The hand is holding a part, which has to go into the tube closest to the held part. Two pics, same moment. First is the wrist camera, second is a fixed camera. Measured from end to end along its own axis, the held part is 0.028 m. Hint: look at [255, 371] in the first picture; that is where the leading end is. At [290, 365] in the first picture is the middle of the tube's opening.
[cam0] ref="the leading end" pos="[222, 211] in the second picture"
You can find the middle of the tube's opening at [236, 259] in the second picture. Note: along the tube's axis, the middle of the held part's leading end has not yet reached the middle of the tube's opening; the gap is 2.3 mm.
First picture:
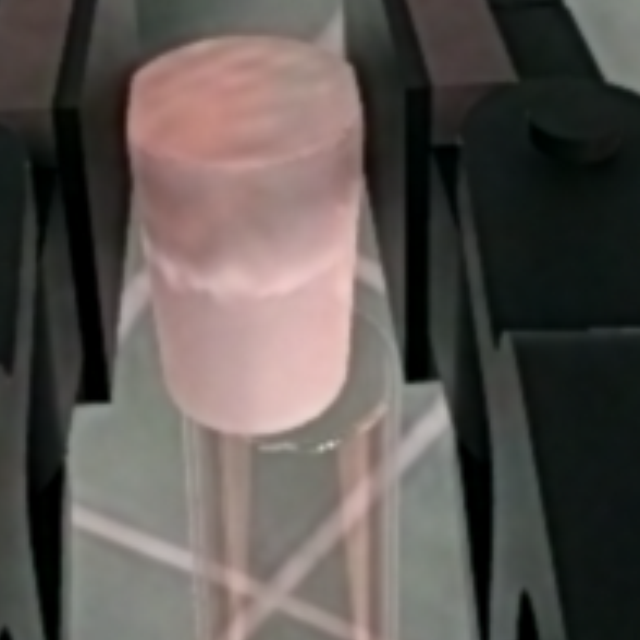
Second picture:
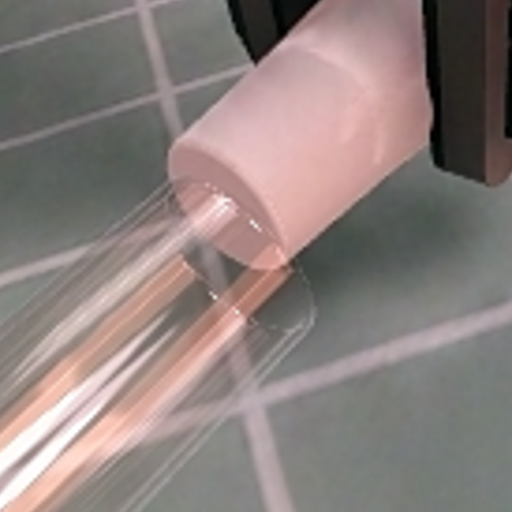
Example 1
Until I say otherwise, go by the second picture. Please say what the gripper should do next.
Shift the part 4.4 mm toward the bottom of the picture. Then slide it straight in.
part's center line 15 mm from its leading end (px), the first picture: [249, 229]
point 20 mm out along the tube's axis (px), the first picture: [285, 178]
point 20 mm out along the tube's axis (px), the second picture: [358, 143]
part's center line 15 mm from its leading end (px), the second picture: [316, 126]
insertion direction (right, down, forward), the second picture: [-0.64, 0.66, -0.40]
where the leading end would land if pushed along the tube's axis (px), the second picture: [206, 225]
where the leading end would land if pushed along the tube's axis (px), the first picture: [256, 392]
